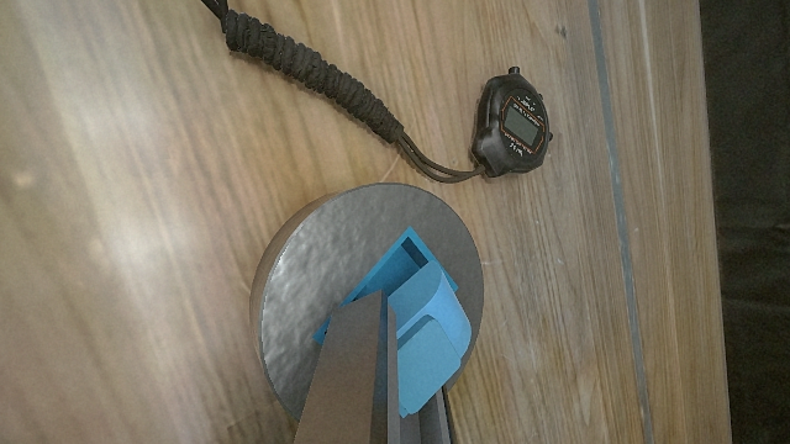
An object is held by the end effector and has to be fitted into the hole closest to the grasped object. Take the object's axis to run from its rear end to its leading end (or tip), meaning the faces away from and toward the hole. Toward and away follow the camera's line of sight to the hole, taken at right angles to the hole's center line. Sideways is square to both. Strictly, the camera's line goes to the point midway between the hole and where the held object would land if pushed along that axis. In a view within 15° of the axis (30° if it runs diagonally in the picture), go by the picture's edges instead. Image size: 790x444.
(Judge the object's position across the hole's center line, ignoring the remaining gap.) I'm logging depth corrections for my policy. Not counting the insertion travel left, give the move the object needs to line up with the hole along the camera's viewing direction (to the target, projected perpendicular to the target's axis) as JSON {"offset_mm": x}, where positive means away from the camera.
{"offset_mm": -3.0}

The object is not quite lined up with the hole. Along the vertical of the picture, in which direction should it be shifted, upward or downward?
Upward

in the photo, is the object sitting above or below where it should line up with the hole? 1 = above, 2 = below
2

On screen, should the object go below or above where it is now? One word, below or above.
above

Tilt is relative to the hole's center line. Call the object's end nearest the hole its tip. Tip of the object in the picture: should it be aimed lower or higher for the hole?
lower

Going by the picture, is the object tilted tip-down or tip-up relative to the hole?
tip-up

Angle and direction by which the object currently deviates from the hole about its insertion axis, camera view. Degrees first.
7.0° clockwise
